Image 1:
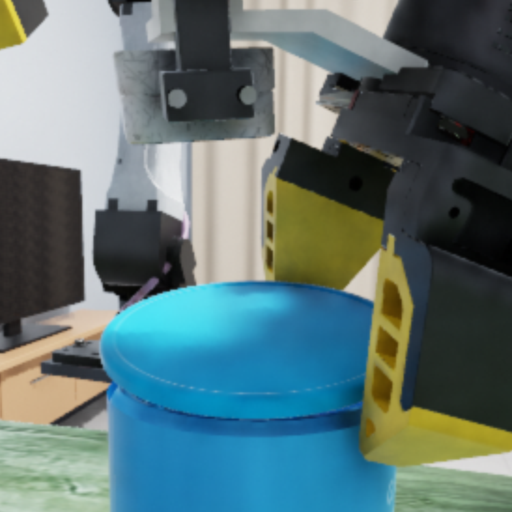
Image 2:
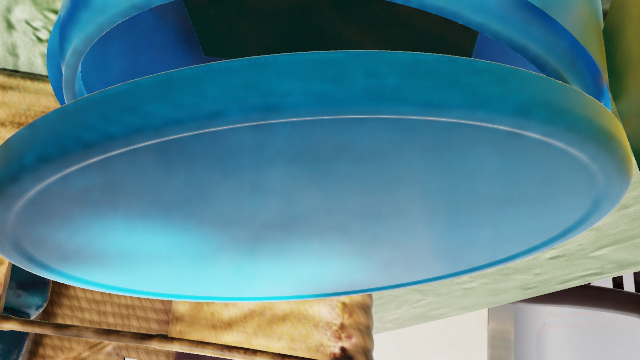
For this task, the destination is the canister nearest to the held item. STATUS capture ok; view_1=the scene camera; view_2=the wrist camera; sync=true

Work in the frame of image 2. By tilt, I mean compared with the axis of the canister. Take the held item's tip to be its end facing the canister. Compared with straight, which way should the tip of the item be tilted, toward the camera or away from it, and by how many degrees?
Away from the camera, 3°

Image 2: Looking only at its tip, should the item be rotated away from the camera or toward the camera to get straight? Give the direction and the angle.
Away from the camera, 3°

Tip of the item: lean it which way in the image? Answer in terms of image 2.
Right

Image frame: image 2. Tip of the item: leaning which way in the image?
Left

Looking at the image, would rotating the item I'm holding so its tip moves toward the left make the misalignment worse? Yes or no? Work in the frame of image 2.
Yes
